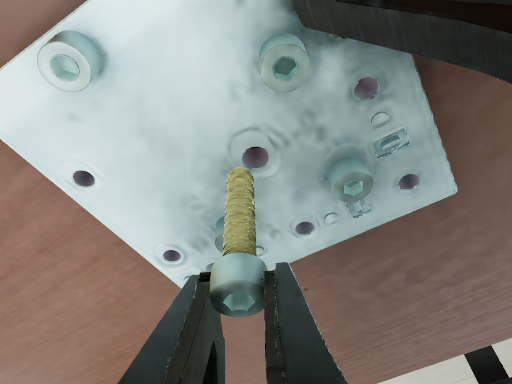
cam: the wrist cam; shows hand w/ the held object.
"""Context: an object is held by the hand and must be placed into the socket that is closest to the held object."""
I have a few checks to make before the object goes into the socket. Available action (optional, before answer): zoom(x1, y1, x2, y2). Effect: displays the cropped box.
zoom(180, 90, 340, 250)
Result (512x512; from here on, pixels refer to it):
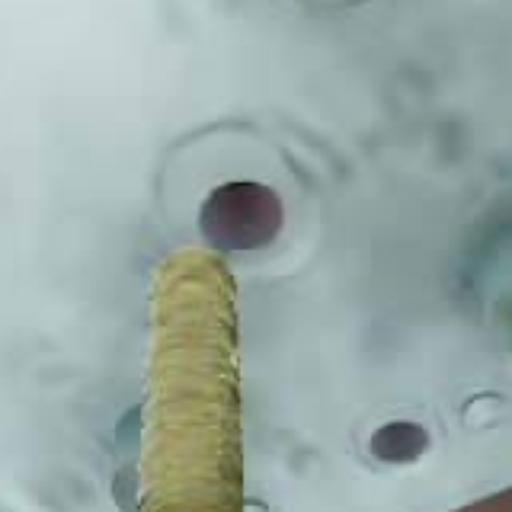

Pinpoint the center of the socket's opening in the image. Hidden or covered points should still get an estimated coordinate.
(242, 218)

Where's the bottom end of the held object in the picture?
(194, 271)

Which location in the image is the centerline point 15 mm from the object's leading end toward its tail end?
(193, 380)

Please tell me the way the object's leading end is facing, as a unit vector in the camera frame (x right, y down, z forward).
[-0.03, -0.63, 0.78]

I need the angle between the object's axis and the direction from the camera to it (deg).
36

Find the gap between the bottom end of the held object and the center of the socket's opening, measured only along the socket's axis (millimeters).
9

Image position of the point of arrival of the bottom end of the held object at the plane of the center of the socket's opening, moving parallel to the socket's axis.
(193, 213)

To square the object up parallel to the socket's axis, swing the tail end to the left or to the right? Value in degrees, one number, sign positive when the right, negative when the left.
1

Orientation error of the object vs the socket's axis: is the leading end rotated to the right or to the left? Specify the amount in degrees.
1° right

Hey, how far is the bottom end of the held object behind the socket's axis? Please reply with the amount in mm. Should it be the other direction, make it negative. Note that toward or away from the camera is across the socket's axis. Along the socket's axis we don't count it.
-1

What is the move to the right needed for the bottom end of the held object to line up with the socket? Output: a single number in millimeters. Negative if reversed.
5

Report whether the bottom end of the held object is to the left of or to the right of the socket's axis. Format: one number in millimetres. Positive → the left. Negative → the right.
5
